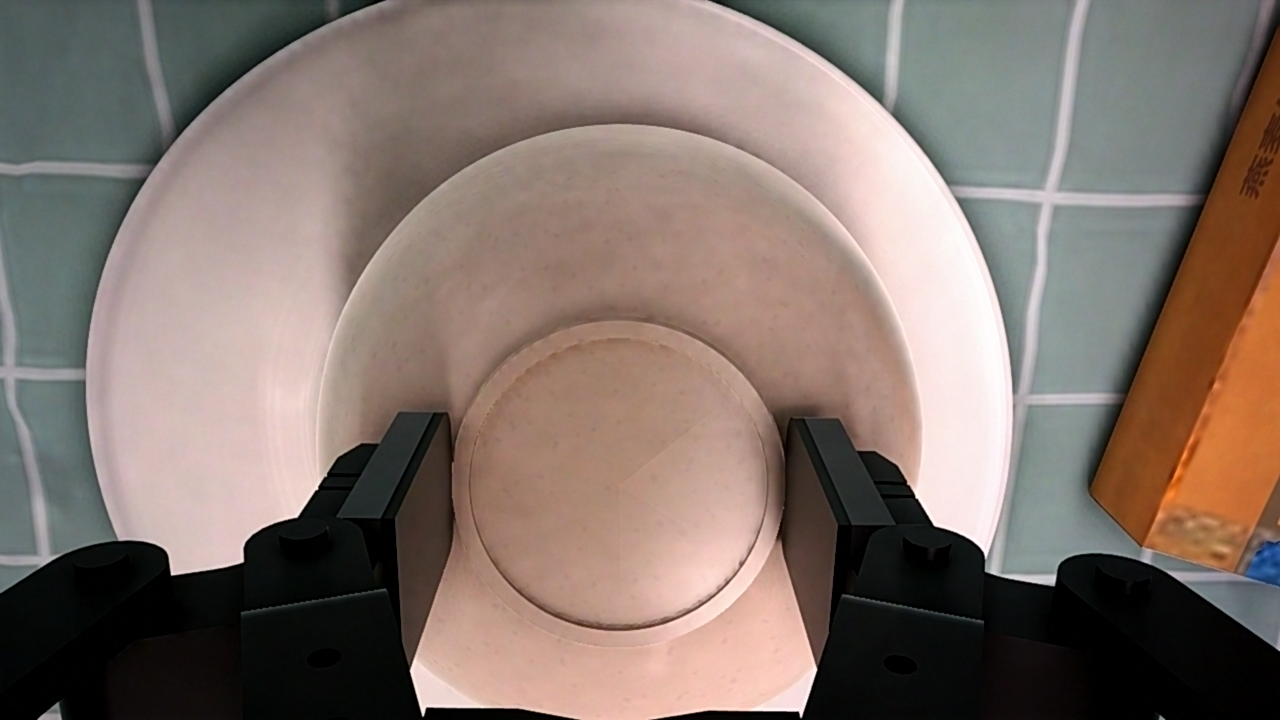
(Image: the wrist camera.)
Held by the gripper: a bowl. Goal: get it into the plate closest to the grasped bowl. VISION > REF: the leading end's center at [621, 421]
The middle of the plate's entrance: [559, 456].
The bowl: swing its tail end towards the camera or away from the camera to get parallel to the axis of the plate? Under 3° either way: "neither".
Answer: away
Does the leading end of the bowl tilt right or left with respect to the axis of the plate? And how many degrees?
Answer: right, 1°
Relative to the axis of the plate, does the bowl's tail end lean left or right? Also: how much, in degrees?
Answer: left, 1°
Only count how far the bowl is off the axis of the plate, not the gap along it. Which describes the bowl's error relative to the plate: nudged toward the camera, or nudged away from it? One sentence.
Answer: It's nudged toward the camera.
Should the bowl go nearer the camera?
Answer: No
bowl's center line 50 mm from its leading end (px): [619, 476]
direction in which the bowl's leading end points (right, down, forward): [-0.01, -0.11, 0.99]
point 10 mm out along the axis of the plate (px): [557, 475]
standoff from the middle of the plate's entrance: 21.4 mm
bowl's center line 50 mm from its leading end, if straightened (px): [623, 540]
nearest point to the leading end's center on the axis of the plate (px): [554, 498]
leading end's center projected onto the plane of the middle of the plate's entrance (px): [620, 385]
